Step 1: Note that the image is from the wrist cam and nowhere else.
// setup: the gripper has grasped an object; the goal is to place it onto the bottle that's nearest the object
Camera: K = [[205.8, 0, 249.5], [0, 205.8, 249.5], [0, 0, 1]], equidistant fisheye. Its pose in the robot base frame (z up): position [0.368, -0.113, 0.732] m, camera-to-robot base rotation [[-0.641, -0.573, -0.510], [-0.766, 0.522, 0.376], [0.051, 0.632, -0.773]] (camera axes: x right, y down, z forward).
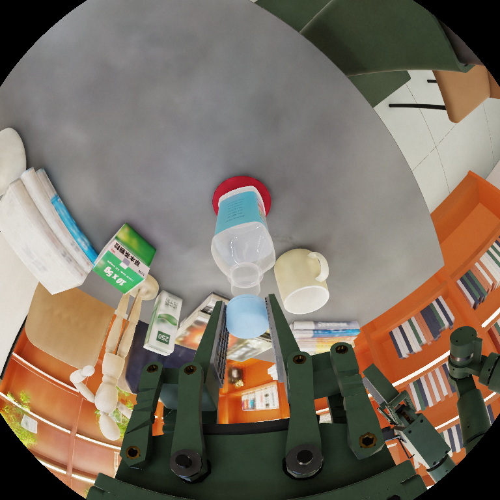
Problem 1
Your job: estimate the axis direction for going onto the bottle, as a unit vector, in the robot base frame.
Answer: [0.00, 0.00, -1.00]
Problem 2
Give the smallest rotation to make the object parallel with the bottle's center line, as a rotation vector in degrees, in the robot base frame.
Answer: [-6, -7, 0]
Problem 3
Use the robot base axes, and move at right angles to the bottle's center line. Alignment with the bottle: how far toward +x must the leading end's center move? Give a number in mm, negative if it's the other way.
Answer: -2.8
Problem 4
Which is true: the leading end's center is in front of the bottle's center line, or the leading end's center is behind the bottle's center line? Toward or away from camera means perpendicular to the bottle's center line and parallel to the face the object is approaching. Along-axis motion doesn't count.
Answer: in front
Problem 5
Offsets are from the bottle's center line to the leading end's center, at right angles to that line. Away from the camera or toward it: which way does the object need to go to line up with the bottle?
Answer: away
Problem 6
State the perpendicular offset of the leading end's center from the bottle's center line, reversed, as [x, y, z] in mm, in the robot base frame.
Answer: [-2.8, 2.2, 0.0]
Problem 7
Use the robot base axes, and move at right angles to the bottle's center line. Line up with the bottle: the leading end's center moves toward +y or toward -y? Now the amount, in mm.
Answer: +y, 2.2 mm
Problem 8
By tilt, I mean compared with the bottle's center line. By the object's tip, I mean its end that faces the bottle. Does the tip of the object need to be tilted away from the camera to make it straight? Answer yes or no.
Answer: no
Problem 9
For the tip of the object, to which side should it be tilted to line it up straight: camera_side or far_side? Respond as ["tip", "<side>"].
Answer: ["tip", "camera_side"]
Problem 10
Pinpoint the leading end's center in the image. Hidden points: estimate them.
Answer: (246, 308)
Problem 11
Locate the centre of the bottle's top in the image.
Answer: (245, 276)
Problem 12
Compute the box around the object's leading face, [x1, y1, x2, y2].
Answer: [226, 293, 266, 321]
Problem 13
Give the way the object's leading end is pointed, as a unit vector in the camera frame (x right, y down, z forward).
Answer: [-0.06, -0.50, 0.86]
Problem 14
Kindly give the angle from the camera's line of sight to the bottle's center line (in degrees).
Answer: 47°
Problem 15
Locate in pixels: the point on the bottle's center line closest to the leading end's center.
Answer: (246, 311)
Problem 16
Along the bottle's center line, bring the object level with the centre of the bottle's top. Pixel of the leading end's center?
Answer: (244, 273)
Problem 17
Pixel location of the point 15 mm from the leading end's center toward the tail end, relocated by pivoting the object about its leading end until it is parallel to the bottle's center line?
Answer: (247, 325)
